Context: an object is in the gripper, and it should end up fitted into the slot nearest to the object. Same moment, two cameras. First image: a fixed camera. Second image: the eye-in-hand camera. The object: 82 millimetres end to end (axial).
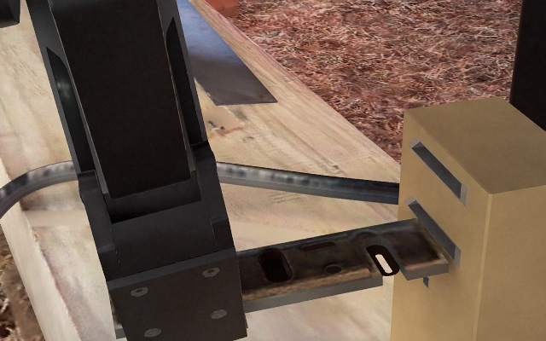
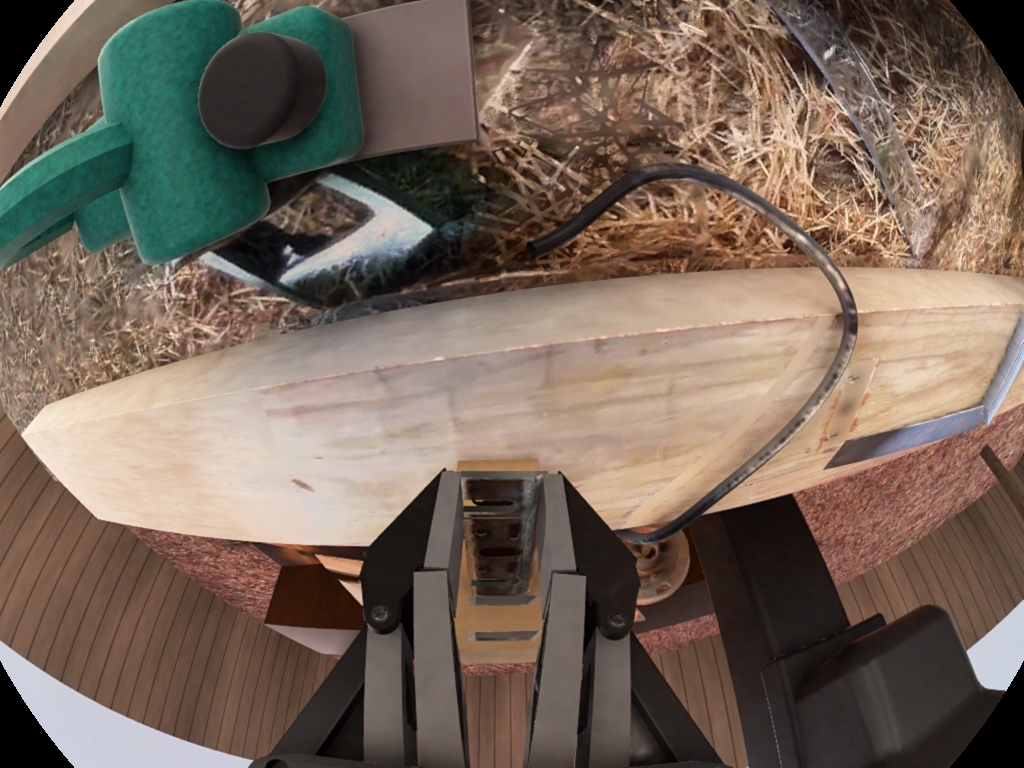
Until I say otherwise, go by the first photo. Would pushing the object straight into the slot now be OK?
Not yet. Swing the object's rear end 5° to the near side, pivoting on its leading end. Shift the object 3.7 mm toward the top of the picture. Then guide it straight in.
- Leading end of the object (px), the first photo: (428, 239)
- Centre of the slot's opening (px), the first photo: (430, 224)
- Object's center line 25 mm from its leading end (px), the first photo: (335, 258)
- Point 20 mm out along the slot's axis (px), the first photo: (357, 237)
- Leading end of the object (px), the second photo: (501, 593)
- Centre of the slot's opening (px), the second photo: (506, 600)
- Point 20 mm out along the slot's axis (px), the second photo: (505, 583)
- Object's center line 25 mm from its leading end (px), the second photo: (502, 567)
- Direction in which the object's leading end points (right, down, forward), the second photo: [-0.03, 0.83, 0.56]
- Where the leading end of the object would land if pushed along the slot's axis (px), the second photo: (501, 594)
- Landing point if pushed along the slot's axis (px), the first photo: (433, 238)
